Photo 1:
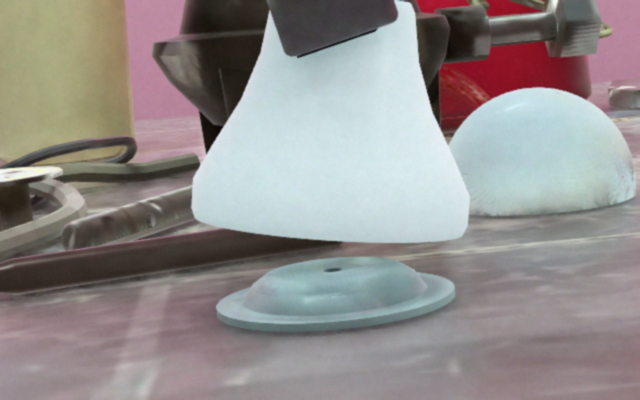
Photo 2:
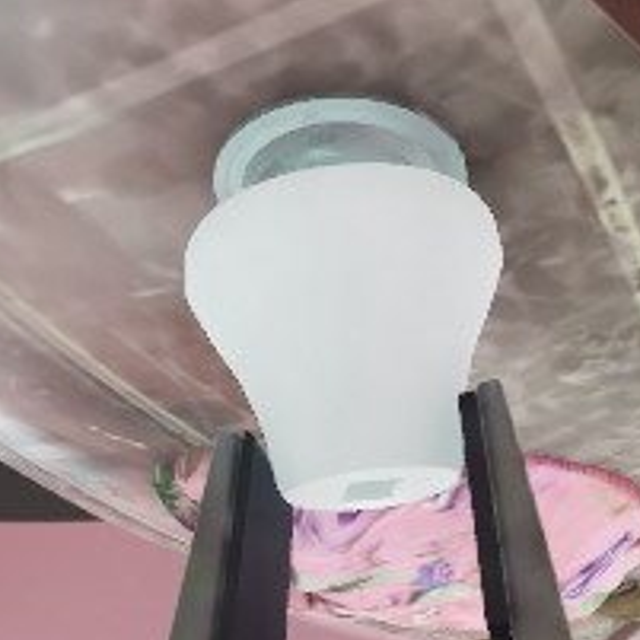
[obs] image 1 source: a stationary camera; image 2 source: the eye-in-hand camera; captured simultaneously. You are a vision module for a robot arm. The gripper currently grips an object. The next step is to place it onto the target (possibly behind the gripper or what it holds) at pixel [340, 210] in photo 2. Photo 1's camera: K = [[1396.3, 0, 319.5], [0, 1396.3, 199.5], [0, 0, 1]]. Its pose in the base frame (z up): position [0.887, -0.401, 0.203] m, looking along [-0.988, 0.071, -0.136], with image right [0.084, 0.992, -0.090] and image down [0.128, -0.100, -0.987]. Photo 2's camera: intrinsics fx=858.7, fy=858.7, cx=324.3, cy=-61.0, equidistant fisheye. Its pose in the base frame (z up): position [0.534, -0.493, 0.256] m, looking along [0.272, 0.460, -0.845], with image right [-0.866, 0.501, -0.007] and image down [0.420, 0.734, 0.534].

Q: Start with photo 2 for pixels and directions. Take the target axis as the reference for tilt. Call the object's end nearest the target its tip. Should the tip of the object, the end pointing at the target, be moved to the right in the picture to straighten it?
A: Yes
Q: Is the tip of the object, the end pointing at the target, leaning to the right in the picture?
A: No
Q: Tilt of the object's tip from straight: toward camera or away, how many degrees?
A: Toward, 7°
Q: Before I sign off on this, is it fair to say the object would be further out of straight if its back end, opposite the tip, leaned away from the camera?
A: Yes
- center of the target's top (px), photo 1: (332, 270)
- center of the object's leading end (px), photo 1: (328, 224)
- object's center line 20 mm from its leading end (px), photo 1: (335, 129)
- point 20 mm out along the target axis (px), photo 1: (324, 176)
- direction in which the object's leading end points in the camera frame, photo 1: [-0.06, 0.99, 0.09]
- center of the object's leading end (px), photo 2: (341, 250)
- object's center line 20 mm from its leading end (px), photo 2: (353, 345)
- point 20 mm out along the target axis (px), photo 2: (341, 294)
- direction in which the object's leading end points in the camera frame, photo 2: [-0.10, -0.63, 0.77]
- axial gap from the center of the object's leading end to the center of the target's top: 9.9 mm
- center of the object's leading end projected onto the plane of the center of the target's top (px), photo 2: (340, 210)
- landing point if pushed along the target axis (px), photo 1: (333, 270)
